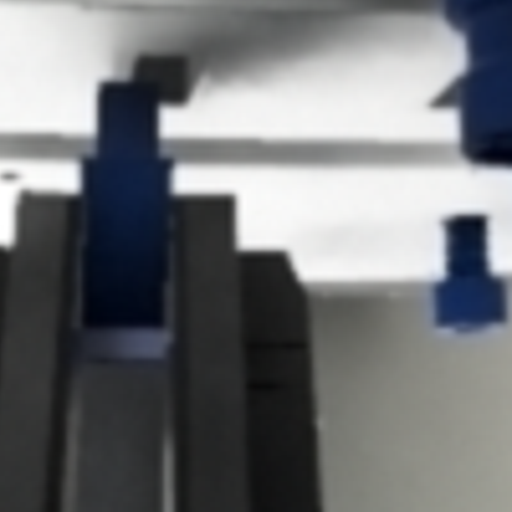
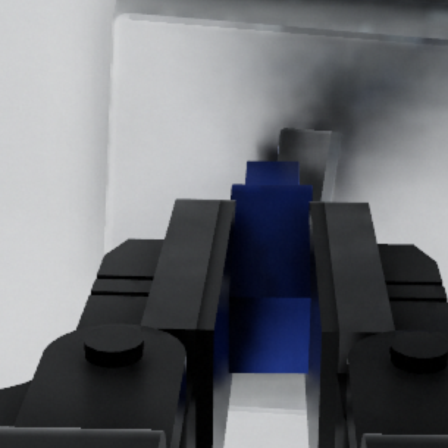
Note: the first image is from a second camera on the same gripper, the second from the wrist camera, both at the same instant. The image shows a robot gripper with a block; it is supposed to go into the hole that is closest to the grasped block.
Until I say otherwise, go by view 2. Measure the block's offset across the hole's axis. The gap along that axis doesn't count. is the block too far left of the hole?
yes

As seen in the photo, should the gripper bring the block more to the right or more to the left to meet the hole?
It should bring it more to the right.

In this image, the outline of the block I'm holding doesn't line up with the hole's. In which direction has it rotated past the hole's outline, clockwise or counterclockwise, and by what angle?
Counterclockwise, 5°.

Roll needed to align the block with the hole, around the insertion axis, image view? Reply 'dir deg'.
cw 5

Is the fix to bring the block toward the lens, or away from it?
Toward the lens, 2 mm.

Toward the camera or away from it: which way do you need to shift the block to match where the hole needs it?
Toward

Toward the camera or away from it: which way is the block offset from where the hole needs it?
Away

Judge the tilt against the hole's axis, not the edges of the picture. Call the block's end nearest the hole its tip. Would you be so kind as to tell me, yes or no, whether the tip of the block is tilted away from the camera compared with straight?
Yes

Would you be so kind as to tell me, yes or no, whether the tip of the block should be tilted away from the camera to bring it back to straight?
No

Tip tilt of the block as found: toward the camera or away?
As found, the tip is tilted 14° away from the camera.
